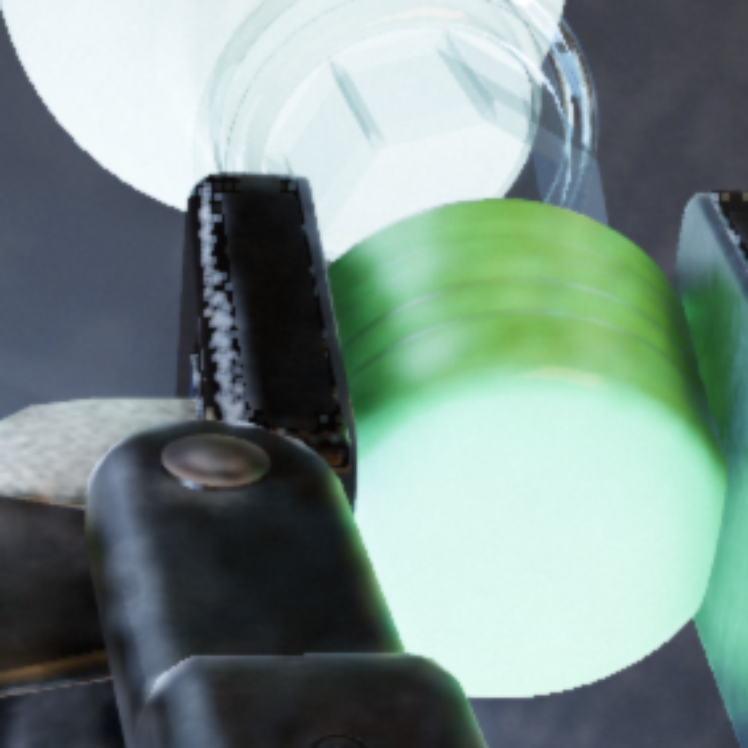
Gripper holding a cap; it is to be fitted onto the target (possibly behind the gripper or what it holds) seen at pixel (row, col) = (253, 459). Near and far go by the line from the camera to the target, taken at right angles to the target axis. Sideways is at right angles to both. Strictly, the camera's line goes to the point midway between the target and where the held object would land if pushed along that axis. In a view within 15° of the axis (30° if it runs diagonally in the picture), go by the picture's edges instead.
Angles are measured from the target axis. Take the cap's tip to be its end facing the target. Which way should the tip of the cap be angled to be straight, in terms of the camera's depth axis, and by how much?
Away from the camera, 7°
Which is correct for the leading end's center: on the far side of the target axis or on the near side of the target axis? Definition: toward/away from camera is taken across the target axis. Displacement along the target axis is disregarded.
Far side
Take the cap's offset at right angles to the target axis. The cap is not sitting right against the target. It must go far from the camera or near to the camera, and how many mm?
Near to the camera, by 6 mm.
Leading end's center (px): [481, 362]
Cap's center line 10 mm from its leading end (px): [499, 461]
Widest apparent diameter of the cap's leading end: 416 px
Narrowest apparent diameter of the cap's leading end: 331 px
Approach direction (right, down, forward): [-0.08, -0.38, 0.92]
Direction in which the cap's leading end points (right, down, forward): [0.02, -0.55, 0.83]
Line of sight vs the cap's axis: 36°
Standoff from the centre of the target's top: 3 mm
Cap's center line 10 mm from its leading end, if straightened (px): [519, 433]
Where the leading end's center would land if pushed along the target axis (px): [470, 341]
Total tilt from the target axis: 13°
